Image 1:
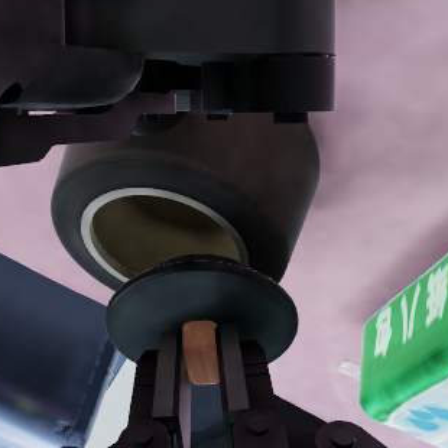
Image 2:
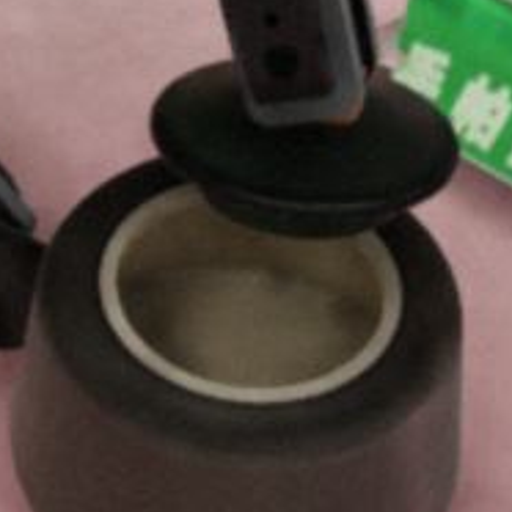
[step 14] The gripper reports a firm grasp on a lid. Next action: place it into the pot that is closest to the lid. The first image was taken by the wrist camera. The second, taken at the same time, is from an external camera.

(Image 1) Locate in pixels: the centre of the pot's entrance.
(163, 249)
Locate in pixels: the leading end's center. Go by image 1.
(201, 295)
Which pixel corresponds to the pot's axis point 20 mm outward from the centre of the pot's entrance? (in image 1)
(146, 296)
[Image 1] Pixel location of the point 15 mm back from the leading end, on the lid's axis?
(201, 334)
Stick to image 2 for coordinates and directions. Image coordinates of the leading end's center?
(296, 182)
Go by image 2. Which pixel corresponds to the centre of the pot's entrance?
(250, 280)
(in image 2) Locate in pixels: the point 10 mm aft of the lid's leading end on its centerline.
(302, 138)
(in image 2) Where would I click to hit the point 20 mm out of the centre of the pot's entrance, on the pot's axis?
(258, 210)
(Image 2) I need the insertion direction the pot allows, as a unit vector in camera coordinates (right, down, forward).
[-0.02, 0.71, 0.71]
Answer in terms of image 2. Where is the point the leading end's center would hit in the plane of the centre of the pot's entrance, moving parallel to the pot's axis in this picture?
(290, 229)
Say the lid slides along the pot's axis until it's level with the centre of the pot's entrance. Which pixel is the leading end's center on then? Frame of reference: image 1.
(210, 261)
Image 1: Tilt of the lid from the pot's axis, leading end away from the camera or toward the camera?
Away
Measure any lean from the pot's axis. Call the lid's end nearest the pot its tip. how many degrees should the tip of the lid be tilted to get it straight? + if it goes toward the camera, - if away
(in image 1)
+5°
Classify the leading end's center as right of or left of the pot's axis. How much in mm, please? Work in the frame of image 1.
16.9 mm right
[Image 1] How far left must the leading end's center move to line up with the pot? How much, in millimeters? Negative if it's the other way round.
+16.9
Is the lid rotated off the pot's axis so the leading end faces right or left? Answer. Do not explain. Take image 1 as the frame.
Left
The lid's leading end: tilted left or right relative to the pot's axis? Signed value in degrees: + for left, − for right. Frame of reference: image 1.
+12
